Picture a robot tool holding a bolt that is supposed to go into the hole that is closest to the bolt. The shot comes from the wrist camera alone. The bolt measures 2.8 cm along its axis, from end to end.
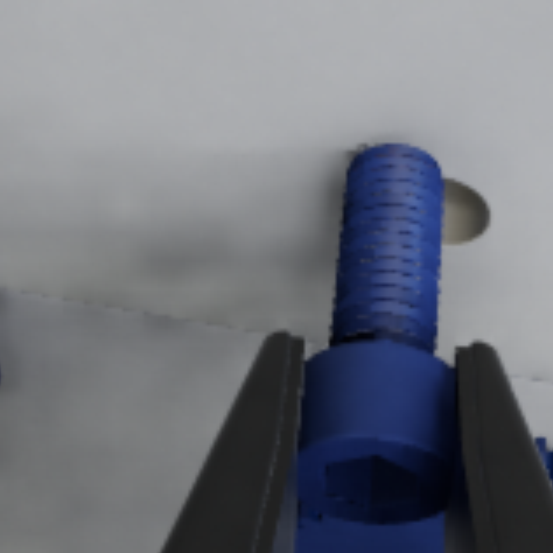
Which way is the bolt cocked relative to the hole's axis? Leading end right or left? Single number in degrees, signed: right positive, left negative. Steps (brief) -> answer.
Leading end at (395, 174)
20 mm back along its center line: (380, 383)
If it were straight, that would be at (357, 374)
The difference has a component of 23.6 px right
At about 13.3 px/mm, that's 23.6 / 13.3 = 1.8 mm
Its rear end leans asin(1.8 / 20) = 5° that way, so its leading end points left
Final answer: -5
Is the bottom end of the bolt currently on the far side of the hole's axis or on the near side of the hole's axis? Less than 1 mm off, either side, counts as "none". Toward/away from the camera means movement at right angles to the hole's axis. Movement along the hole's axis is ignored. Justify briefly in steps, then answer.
Leading end at (395, 174), hole at (437, 213)
Gap along the axis ≈ 1.1 mm
Pushed straight in, it lands at (397, 165)
Its miss has a component of 39.7 px to the near side
Scale that way ≈ 7.59 px/mm
Offset = 39.7 / 7.59 = 5.2 mm
Final answer: Near side
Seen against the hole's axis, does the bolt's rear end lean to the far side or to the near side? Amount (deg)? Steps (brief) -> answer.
If it were straight, the bolt would be seen about 49° from end-on
It's seen about 52° from end-on
Its rear end leans 52 - 49 = 3° to the far side, so its leading end points to the near side
Final answer: Far side, 3 deg
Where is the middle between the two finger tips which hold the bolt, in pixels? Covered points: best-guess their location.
(385, 404)
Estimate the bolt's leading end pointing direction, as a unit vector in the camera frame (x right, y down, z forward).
[0.07, -0.69, 0.72]
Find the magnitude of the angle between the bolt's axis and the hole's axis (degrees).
6 deg
